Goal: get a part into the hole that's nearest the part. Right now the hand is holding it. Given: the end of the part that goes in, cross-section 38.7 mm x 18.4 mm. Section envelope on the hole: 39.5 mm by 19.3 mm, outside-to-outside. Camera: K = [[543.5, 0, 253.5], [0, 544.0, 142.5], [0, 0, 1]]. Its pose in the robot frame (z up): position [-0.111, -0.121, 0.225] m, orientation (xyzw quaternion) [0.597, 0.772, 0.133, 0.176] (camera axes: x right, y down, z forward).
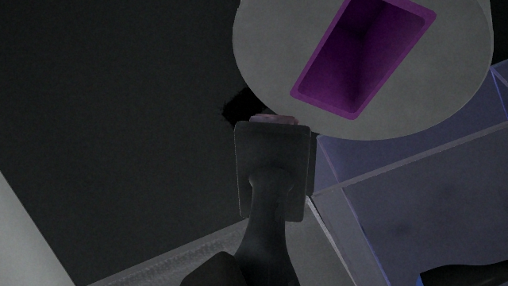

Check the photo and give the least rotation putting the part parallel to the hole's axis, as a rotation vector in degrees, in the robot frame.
[4, 2, -2]
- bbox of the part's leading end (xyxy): [250, 111, 299, 193]
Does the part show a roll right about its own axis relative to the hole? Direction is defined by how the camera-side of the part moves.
no
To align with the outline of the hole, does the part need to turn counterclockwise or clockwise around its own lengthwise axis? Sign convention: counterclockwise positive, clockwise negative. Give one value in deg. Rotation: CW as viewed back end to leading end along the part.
-20
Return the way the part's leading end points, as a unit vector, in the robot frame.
[-0.41, -0.08, -0.91]
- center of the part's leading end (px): (274, 156)
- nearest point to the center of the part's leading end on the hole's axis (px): (347, 123)
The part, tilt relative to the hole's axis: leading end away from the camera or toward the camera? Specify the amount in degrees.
2° away
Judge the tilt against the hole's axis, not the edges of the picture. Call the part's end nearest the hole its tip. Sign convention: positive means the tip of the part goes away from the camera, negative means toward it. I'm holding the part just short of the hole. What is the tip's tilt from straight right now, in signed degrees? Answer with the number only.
2
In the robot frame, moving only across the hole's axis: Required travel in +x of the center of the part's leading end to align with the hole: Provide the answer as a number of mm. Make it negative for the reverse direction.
-18.1
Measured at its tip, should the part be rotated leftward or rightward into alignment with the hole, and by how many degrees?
Rightward, 5°
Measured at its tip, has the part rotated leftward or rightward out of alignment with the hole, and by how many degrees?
Leftward, 5°
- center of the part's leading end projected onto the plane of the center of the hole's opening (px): (288, 95)
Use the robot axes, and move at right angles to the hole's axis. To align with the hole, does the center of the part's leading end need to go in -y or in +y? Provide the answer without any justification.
+y
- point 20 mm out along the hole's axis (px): (348, 112)
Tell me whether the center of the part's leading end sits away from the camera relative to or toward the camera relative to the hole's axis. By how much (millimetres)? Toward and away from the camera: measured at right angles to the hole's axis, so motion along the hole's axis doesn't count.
18.4 mm away
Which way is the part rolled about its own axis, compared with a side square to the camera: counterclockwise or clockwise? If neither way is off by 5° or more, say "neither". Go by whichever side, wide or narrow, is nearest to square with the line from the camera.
neither
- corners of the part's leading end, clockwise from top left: (250, 111), (299, 115), (295, 193), (253, 190)
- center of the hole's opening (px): (355, 59)
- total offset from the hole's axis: 24.9 mm
